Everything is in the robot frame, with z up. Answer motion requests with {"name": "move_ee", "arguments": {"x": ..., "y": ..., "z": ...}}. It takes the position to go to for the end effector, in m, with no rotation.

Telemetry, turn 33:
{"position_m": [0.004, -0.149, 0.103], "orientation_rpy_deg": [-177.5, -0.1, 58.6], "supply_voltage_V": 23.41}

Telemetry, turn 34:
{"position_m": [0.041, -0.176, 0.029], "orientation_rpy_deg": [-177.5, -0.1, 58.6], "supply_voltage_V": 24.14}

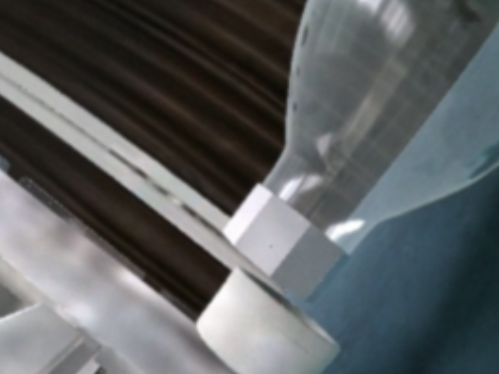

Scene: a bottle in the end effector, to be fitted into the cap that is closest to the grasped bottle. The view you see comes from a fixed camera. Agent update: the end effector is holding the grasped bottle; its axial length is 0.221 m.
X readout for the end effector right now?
0.041
